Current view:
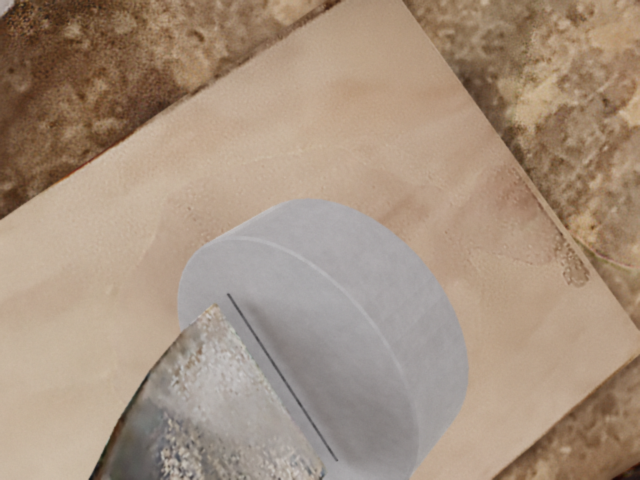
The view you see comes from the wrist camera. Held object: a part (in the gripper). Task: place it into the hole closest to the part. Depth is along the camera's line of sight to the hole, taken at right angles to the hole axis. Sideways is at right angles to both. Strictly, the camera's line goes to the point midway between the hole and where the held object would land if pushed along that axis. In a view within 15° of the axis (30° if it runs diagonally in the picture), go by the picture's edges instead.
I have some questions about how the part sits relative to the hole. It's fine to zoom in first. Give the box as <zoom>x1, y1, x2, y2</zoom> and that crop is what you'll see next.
<zoom>90, 180, 390, 480</zoom>
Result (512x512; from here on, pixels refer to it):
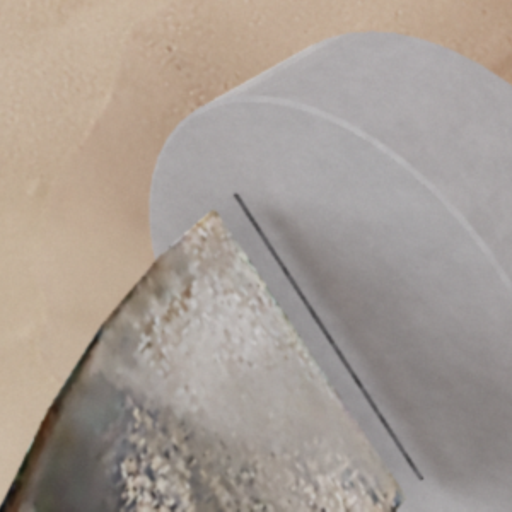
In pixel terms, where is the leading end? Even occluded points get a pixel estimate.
[310, 354]
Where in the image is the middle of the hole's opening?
[328, 337]
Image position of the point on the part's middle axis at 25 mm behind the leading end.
[253, 412]
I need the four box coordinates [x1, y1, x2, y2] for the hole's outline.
[234, 194, 422, 479]
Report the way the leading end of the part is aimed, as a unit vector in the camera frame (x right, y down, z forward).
[0.42, -0.30, 0.85]
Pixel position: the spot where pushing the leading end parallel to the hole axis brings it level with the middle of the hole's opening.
[333, 334]
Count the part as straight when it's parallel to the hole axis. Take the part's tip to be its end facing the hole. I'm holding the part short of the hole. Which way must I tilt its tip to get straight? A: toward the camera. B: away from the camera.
A
